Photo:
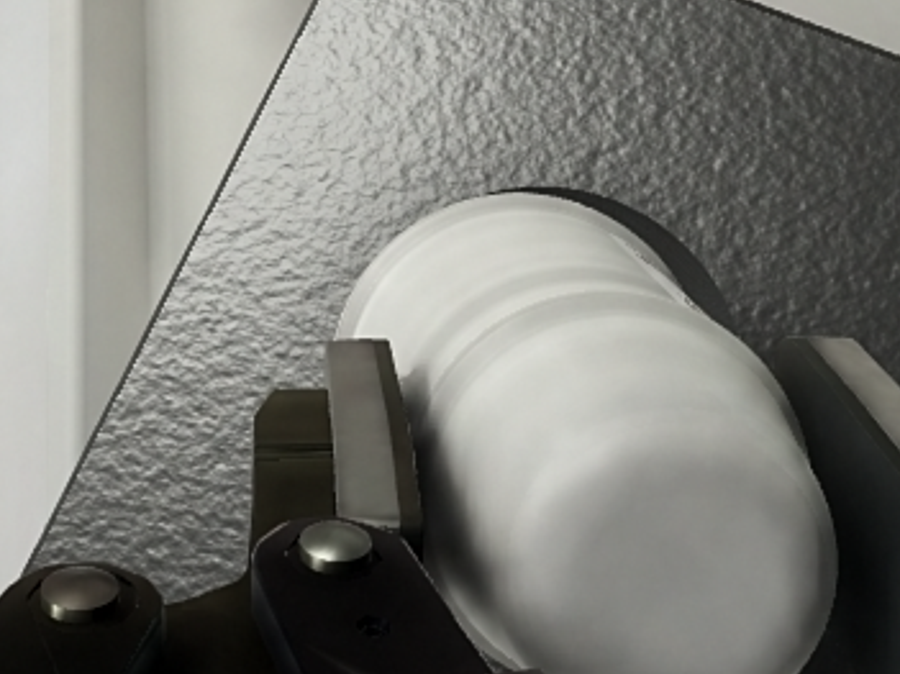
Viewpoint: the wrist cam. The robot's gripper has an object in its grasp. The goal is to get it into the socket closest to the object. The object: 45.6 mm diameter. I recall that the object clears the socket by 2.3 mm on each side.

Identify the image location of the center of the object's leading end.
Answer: [515, 377]

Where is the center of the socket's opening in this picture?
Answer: [541, 377]

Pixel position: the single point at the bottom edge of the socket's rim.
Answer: [553, 583]

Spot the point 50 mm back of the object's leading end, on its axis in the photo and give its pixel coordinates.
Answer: [606, 497]

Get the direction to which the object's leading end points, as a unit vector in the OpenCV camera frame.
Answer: [0.01, -0.02, 1.00]

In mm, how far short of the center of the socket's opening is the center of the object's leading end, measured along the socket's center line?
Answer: Unclear from nearly end-on: probably 0 to 12 mm. A look from the side would settle it.

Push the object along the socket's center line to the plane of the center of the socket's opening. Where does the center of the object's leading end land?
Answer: [521, 385]

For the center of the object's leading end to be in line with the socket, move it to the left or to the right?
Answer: Right

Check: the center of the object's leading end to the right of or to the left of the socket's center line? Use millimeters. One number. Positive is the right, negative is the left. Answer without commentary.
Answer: -2.6

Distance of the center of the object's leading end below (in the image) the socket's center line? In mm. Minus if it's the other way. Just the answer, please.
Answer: 1.0

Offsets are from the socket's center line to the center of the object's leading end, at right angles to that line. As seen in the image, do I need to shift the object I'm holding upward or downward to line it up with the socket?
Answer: upward

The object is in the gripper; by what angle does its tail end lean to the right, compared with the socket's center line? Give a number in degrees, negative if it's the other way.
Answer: 13

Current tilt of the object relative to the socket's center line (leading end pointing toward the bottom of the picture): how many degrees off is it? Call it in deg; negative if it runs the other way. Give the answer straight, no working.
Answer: -20

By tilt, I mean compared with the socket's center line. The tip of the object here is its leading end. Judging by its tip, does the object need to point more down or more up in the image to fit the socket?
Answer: down

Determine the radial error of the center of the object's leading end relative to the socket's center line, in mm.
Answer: 2.8 mm
